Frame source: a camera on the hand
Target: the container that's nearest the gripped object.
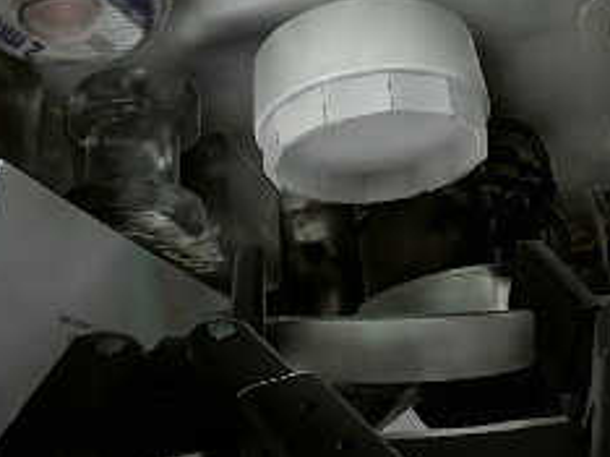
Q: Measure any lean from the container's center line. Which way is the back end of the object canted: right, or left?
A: It's canted left.
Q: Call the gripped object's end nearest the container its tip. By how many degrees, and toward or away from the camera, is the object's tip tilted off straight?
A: 12 degrees, toward the camera.
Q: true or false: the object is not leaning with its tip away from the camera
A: true
